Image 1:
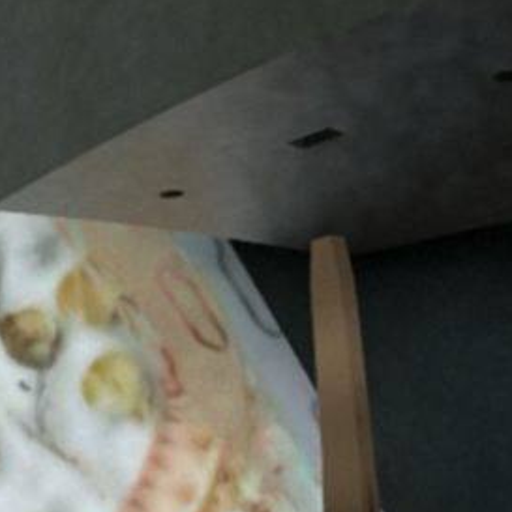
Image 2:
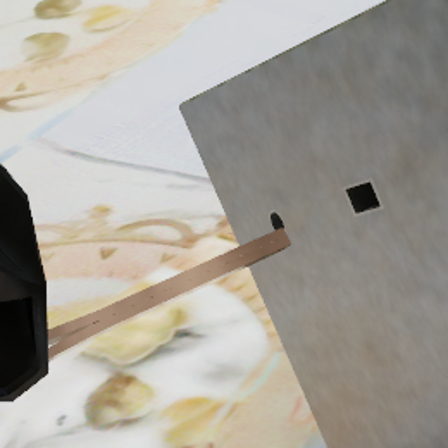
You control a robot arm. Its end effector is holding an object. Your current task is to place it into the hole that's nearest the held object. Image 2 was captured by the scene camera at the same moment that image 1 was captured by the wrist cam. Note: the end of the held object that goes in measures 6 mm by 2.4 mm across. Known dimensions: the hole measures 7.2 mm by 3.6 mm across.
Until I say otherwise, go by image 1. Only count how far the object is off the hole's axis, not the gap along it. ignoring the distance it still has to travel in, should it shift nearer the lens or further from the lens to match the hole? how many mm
nearer the lens, 1 mm
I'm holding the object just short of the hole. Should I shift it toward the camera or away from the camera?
I should shift it toward the camera.
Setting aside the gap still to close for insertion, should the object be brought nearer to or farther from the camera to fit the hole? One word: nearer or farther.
nearer
